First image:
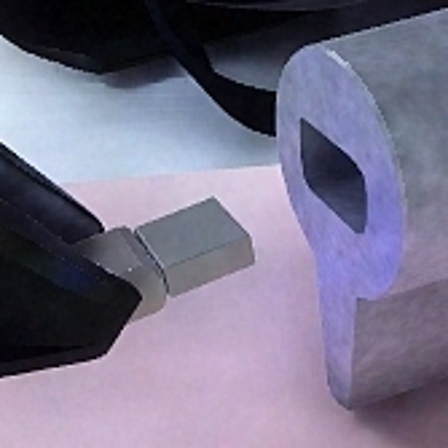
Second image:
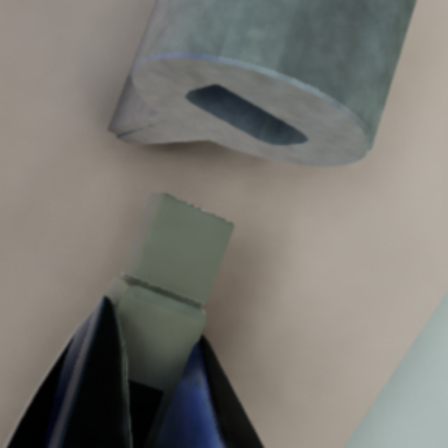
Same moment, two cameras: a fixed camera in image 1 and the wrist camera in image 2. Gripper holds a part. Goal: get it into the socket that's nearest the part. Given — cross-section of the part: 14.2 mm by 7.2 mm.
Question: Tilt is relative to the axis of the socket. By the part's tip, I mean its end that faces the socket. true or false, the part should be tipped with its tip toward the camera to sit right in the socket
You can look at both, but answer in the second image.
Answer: false

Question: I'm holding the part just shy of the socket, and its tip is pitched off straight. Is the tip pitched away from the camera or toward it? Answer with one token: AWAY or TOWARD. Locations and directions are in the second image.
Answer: TOWARD

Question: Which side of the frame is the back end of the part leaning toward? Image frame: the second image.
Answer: Left

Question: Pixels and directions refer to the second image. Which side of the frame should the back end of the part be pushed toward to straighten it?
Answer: Right

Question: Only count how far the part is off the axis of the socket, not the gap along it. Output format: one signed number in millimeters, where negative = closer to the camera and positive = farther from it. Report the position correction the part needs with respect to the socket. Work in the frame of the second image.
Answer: -3

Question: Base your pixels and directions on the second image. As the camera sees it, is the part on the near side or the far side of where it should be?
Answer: the far side

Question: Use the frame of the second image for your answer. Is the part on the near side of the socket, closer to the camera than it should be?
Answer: No

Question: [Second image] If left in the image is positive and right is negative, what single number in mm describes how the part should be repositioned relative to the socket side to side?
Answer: -3 mm
